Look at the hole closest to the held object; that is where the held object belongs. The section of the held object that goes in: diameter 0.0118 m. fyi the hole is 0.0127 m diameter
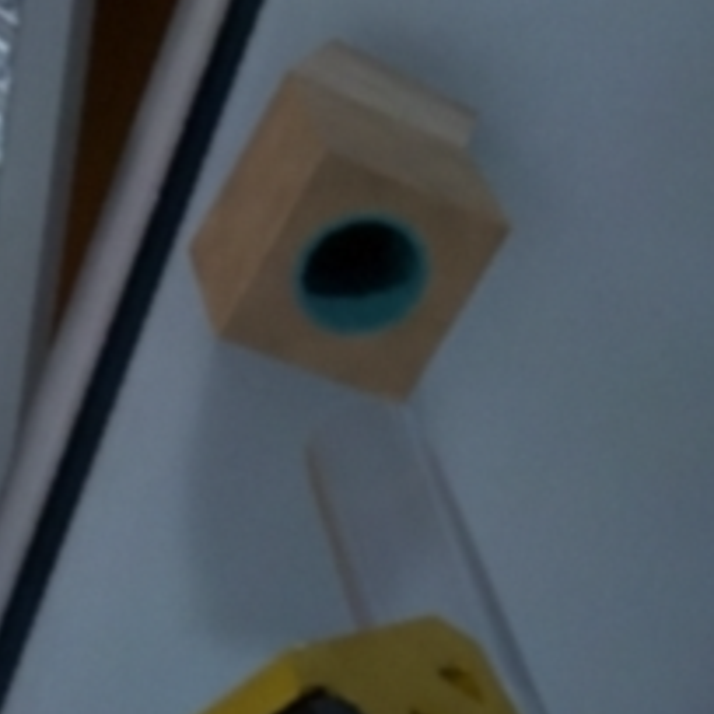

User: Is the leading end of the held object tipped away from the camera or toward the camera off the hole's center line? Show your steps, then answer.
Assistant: Leading end at (363,441)
20 mm back along its center line: (406,557)
If it were straight, that would be at (413,569)
The difference has a component of 13.3 px toward the camera
At about 9.33 px/mm, that's 13.3 / 9.33 = 1.4 mm
Its tail end leans asin(1.4 / 20) = 4° that way, so its leading end points away from the camera
=> Away
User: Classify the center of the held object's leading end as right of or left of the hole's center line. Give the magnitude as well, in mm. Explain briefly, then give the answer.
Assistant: Leading end at (363,441), hole at (361,275)
Gap along the axis ≈ 26.6 mm
Pushed straight in, it lands at (309,302)
Its miss has a component of 58.9 px left
Scale that way ≈ 9.7 px/mm
Offset = 58.9 / 9.7 = 6.1 mm
=> 6.1 mm left
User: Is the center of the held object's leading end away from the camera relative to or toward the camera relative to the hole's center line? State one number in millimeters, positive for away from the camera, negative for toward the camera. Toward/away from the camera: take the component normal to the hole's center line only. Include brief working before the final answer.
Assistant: Leading end at (363,441), hole at (361,275)
Gap along the axis ≈ 26.6 mm
Pushed straight in, it lands at (309,302)
Its miss has a component of 5.5 px away from the camera
Scale that way ≈ 8.28 px/mm
Offset = 5.5 / 8.28 = 0.7 mm
=> 0.7
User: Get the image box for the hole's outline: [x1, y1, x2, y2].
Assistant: [301, 221, 421, 328]
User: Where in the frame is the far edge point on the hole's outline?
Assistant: (381,323)
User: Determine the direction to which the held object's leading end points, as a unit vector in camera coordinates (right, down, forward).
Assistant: [-0.23, -0.40, 0.89]
